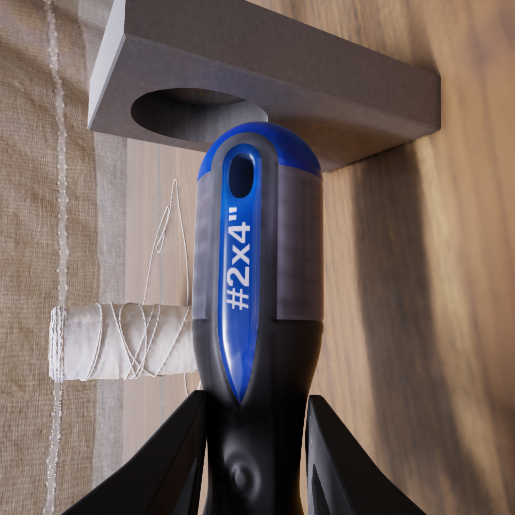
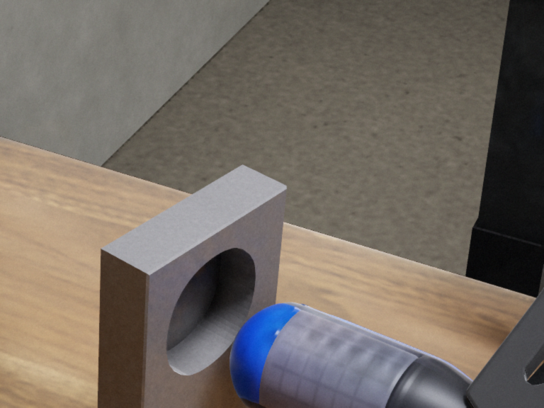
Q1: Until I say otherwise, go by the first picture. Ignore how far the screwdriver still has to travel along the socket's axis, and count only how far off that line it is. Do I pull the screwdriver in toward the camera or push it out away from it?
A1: Push it out away from the camera, 3.1 mm.
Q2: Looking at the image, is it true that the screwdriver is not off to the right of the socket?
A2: No
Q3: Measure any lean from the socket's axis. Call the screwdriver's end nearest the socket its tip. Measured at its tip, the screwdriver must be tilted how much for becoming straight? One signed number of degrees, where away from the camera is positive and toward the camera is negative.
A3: -6°
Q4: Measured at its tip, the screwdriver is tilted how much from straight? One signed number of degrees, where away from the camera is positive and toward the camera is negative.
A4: +6°
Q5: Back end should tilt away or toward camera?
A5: away
